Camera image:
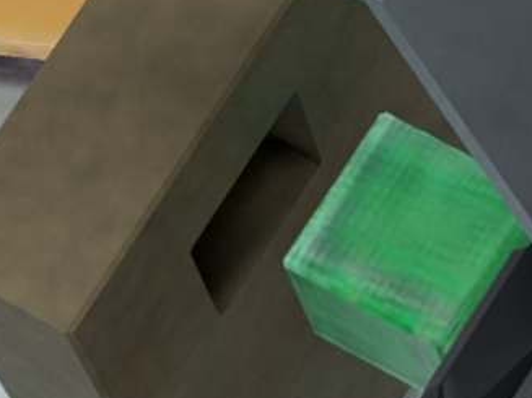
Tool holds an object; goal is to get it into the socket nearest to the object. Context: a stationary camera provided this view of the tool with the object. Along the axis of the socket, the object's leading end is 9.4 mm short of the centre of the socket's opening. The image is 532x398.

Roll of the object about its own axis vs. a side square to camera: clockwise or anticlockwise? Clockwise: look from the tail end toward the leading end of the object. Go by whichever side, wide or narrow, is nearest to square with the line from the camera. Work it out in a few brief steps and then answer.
Across its leading end, its midline runs from (296, 298) to (396, 147)
Square to the camera, that would run from (302, 305) to (390, 139)
So it's rolled about 16° clockwise
=> clockwise
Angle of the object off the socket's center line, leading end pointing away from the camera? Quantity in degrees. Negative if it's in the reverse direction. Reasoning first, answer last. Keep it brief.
If it were straight, the object would be seen about 73° from end-on
It's seen about 70° from end-on
Its tail end leans 73 - 70 = 3° nearer to the camera, so its leading end points further from the camera
=> 3
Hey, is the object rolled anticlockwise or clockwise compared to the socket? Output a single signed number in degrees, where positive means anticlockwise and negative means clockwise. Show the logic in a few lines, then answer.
Across its leading end, its midline runs from (296, 298) to (396, 147)
Matched to the socket, that would run from (296, 299) to (395, 146)
So it's rolled about 1° clockwise
=> -1
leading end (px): (346, 222)
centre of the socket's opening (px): (257, 205)
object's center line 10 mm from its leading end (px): (423, 263)
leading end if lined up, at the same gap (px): (330, 246)
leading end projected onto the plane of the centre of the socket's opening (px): (273, 182)
